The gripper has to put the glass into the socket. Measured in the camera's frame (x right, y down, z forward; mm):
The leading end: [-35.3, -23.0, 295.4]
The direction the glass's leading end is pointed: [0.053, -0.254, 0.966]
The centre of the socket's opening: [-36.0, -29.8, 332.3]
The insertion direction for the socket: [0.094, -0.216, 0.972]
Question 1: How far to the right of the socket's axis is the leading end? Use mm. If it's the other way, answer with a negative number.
4.2

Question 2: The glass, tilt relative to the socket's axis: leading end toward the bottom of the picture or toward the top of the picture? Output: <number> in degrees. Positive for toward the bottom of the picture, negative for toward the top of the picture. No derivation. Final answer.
-2

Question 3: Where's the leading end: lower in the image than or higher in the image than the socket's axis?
Higher

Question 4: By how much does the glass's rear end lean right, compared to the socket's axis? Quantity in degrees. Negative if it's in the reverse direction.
2
